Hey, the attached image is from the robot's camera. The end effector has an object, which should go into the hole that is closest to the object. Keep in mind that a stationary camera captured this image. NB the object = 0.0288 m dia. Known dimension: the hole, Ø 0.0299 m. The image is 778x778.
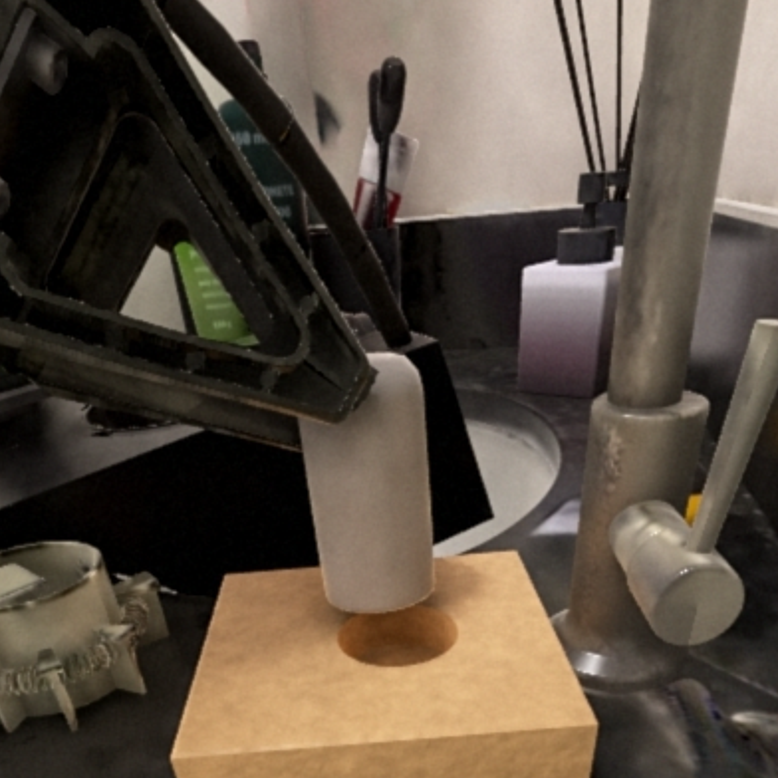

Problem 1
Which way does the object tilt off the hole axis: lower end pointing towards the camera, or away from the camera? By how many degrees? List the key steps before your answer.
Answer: If it were straight, the object would be seen about 63° from end-on
It's seen about 69° from end-on
Its rear end leans 69 - 63 = 6° away from the camera, so its lower end points towards the camera
So: towards, 6°
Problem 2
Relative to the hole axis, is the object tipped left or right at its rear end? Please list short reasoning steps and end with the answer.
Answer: Lower end at (380, 593)
30 mm back along its center line: (367, 474)
If it were straight, that would be at (372, 477)
The difference has a component of 4.2 px left
At about 4.21 px/mm, that's 4.2 / 4.21 = 1.0 mm
Its rear end leans asin(1.0 / 30) = 2° that way, so its lower end points right
So: left
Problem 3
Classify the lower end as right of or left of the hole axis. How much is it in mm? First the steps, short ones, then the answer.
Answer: Lower end at (380, 593), hole at (397, 633)
Gap along the axis ≈ 2.7 mm
Pushed straight in, it lands at (381, 602)
Its miss has a component of 13.9 px left
Scale that way ≈ 3.9 px/mm
Offset = 13.9 / 3.9 = 3.6 mm
So: left, 3.6 mm
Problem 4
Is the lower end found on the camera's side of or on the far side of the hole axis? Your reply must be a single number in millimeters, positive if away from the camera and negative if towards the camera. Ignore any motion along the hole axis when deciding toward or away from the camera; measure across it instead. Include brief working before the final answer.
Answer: Lower end at (380, 593), hole at (397, 633)
Gap along the axis ≈ 2.7 mm
Pushed straight in, it lands at (381, 602)
Its miss has a component of 32.1 px away from the camera
Scale that way ≈ 1.92 px/mm
Offset = 32.1 / 1.92 = 16.7 mm
So: 16.7
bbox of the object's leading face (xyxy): [327, 573, 435, 615]
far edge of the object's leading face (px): (380, 574)
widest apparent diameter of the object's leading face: 108 px
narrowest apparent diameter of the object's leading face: 40 px
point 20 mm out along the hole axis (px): (392, 557)
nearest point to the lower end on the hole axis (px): (396, 623)
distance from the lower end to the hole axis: 17.1 mm
